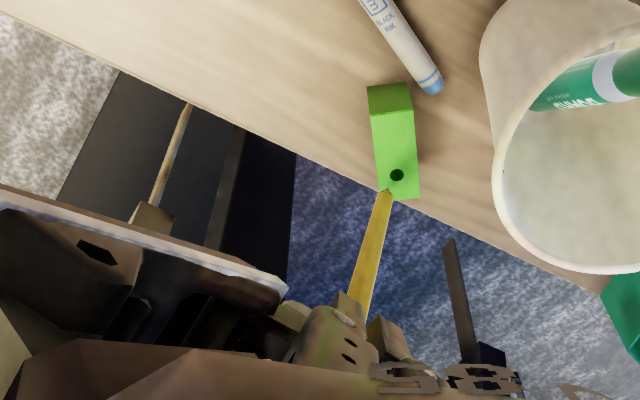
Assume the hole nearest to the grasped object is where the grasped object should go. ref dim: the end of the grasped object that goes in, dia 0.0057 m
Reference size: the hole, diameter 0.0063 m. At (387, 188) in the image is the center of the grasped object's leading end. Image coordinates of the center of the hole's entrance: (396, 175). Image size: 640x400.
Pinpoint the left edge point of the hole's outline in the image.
(389, 176)
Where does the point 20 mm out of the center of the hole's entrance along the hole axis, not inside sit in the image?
(400, 199)
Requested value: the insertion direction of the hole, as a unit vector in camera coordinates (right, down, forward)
[0.01, -0.53, 0.85]
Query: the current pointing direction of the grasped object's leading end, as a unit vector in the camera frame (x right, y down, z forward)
[0.16, -0.29, 0.94]
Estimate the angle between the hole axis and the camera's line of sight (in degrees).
31°
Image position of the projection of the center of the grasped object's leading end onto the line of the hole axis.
(397, 176)
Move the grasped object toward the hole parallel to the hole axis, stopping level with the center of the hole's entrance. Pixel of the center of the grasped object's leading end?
(387, 187)
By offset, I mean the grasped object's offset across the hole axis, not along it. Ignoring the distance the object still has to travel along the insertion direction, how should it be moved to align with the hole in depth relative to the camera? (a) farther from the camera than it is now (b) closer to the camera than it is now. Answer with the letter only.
b
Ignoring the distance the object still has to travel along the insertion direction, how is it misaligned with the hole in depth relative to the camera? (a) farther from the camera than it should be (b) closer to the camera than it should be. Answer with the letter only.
a
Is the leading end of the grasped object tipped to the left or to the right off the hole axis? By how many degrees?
right, 6°
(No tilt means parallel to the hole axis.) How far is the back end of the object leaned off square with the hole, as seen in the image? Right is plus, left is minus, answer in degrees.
-6°
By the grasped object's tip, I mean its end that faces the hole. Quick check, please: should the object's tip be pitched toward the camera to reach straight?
Yes
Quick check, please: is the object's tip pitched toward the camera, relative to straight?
No
